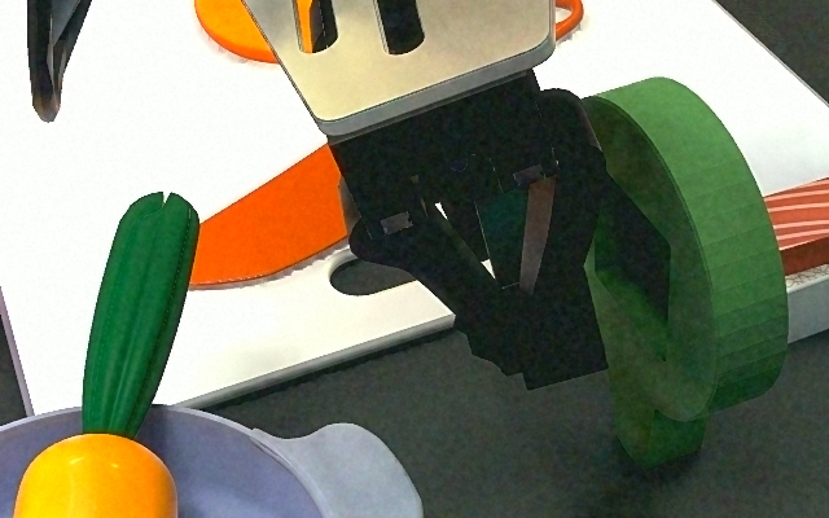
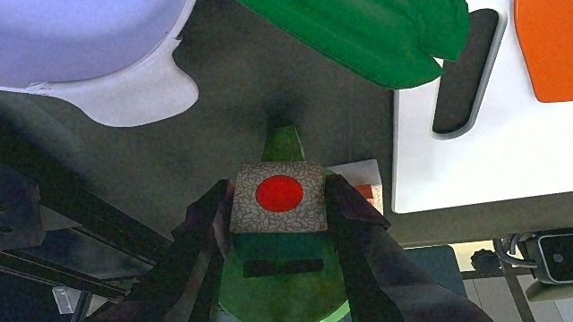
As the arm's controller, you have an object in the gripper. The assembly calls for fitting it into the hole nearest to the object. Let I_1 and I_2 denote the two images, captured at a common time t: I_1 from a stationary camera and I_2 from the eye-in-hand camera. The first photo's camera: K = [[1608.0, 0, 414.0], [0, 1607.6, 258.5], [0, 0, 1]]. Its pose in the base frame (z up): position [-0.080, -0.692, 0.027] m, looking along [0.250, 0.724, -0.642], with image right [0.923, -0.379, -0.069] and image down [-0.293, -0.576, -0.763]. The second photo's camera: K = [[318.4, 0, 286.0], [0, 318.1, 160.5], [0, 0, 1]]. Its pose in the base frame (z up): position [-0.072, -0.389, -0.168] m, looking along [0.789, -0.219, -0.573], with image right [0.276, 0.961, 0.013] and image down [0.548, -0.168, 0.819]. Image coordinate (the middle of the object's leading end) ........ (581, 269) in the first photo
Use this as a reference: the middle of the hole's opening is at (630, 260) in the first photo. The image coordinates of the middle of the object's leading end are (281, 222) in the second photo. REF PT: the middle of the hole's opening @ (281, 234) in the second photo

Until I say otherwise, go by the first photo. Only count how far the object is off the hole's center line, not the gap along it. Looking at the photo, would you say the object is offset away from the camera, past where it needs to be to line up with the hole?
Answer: Yes
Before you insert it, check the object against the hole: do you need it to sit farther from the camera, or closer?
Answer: Closer
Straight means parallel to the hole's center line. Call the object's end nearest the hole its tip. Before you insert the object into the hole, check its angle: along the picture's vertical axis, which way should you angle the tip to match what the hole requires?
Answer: Up
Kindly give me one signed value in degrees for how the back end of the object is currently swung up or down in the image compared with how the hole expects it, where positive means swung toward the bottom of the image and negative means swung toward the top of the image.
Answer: -2.6°
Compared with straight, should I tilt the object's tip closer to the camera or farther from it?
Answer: Farther from the camera.
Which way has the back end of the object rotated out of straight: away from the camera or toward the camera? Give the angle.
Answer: Away from the camera, 17.6°
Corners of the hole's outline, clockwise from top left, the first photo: (595, 158), (670, 245), (665, 364), (594, 274)
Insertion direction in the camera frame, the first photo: [0.92, -0.29, 0.25]
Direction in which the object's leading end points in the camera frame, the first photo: [0.96, -0.27, -0.06]
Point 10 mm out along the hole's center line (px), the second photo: (275, 226)
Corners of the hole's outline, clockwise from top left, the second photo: (247, 204), (317, 193), (323, 270), (242, 278)
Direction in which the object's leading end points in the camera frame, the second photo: [0.03, 0.71, 0.71]
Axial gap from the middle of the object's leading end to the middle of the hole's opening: 11.6 mm
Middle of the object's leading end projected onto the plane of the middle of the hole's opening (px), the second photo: (288, 232)
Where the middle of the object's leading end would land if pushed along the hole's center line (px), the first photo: (623, 255)
